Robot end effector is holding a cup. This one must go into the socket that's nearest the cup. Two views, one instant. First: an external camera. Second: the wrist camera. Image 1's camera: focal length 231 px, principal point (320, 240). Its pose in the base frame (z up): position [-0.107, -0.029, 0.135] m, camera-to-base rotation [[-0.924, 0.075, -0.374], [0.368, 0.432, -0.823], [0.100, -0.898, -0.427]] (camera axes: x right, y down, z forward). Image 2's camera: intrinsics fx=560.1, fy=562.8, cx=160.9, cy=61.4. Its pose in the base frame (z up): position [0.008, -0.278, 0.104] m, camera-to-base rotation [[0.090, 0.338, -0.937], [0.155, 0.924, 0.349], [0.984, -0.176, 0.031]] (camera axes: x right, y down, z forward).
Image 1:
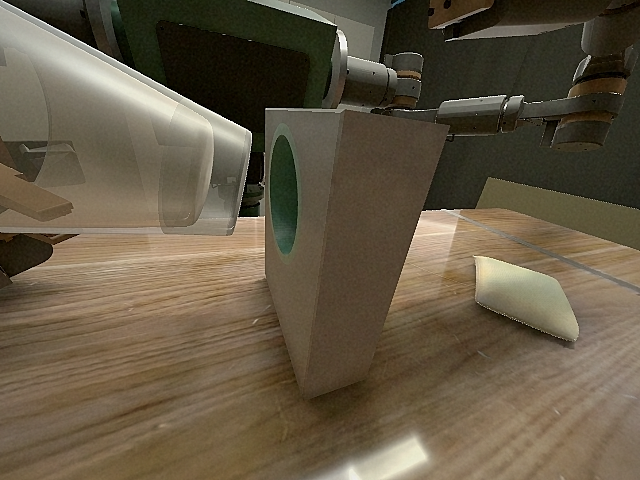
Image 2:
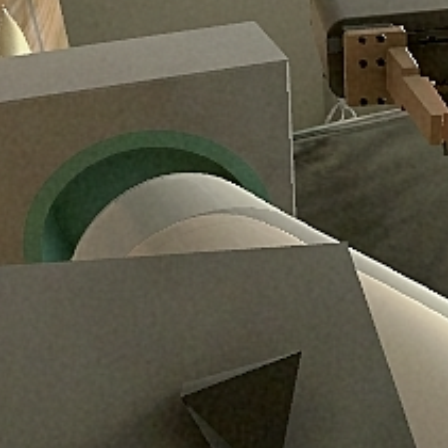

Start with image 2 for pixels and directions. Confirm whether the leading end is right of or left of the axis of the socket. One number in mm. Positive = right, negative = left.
5
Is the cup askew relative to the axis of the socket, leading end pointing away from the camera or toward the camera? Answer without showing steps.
away
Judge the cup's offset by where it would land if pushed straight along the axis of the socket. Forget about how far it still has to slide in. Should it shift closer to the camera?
No
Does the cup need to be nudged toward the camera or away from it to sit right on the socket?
Away from it
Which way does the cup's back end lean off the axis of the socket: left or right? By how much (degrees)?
13° right
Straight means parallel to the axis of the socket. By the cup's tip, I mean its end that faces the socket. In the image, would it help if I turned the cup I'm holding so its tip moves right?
Yes
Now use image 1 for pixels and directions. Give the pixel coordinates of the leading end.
(241, 185)
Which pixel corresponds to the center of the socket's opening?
(280, 197)
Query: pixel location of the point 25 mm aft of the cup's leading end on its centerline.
(193, 173)
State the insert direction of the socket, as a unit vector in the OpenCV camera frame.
[0.92, -0.08, 0.37]
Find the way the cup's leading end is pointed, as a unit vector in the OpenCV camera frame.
[0.91, 0.17, 0.39]
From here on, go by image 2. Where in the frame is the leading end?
(172, 271)
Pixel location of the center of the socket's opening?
(151, 244)
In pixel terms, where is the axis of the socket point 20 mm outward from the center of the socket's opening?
(157, 289)
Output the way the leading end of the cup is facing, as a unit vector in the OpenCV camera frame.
[-0.30, -0.21, 0.93]
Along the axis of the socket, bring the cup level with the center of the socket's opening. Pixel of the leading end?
(165, 223)
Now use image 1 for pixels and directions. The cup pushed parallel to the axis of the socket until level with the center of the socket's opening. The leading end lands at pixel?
(278, 186)
